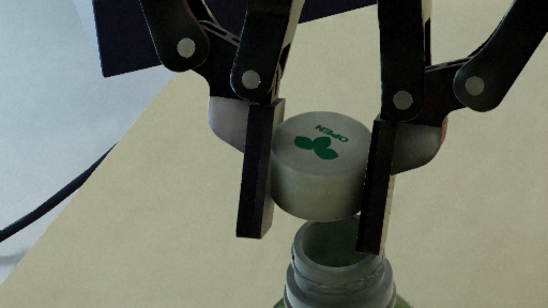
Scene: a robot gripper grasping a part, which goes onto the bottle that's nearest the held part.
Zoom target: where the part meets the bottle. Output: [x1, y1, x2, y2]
[220, 90, 430, 300]
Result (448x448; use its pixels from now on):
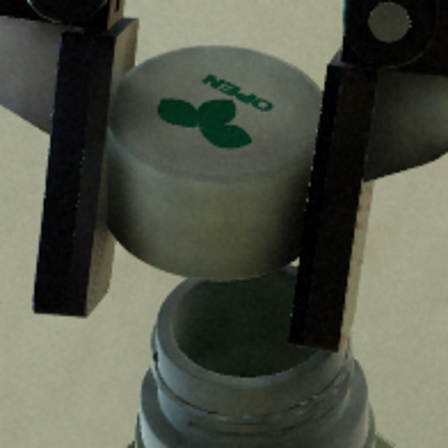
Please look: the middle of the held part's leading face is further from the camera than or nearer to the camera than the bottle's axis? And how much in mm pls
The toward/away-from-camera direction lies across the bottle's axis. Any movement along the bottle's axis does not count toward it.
Further, 5 mm
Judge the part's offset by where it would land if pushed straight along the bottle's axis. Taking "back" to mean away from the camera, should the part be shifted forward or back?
forward
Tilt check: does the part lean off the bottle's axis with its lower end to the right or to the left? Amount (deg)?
Left, 4 deg
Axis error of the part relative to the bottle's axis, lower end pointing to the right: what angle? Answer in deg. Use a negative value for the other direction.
-4
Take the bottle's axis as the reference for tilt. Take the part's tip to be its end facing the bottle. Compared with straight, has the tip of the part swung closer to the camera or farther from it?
closer
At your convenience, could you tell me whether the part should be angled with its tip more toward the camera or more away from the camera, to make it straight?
Away
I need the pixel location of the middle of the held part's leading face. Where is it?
(214, 211)
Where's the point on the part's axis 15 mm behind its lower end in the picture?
(218, 123)
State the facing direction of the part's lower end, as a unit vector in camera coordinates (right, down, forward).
[-0.02, 0.78, 0.63]
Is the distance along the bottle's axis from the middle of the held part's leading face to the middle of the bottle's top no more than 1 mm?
No
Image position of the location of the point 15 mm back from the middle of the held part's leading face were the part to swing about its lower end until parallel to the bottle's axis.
(209, 126)
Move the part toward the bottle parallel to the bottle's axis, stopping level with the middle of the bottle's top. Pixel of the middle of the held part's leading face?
(219, 299)
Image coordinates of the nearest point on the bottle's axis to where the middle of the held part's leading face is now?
(246, 233)
